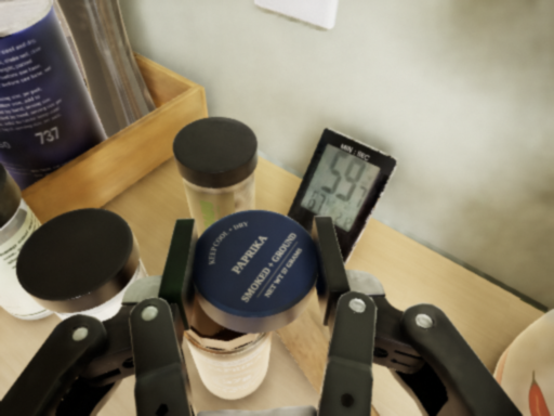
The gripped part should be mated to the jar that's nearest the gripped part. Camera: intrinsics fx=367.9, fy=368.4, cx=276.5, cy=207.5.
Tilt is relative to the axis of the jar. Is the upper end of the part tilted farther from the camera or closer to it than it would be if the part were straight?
farther
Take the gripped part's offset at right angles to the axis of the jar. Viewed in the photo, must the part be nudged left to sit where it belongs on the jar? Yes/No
Yes
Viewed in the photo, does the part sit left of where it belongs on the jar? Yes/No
No
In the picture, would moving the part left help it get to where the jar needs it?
Yes
